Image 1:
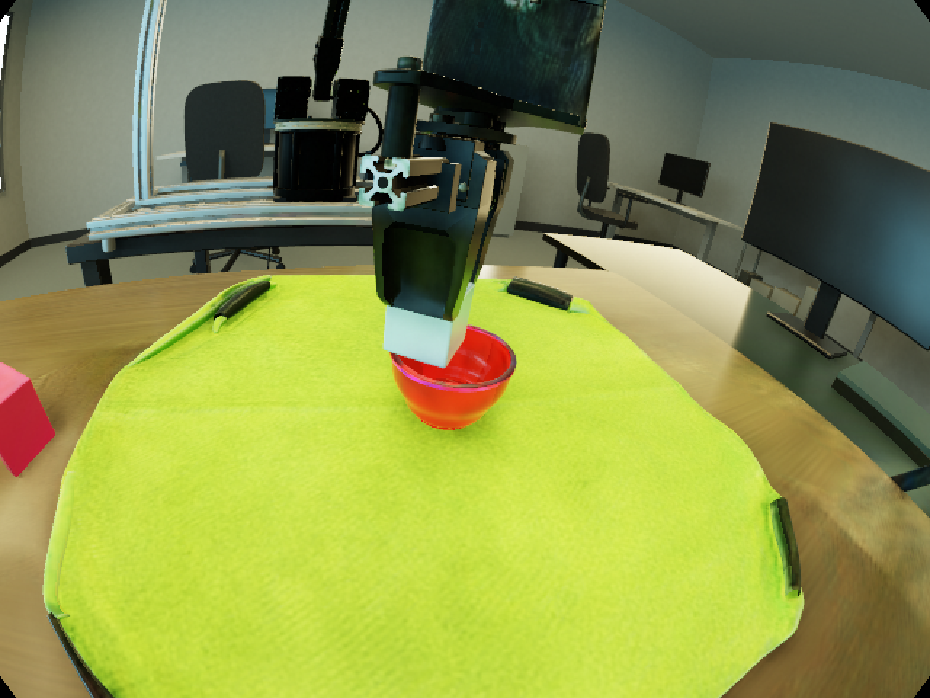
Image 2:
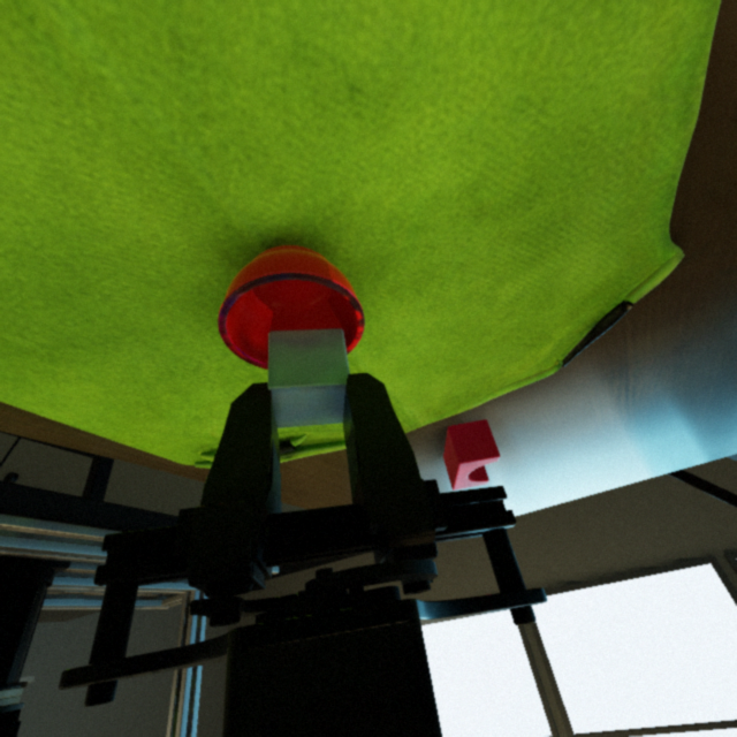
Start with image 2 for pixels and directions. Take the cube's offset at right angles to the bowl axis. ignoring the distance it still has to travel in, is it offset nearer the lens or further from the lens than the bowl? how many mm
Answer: further from the lens, 9.9 mm

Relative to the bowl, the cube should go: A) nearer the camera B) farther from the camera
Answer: A

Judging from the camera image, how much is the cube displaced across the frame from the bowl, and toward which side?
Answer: 3.9 mm toward the right

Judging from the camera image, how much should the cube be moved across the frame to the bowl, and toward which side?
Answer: 3.9 mm toward the left

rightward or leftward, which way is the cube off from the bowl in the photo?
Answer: rightward
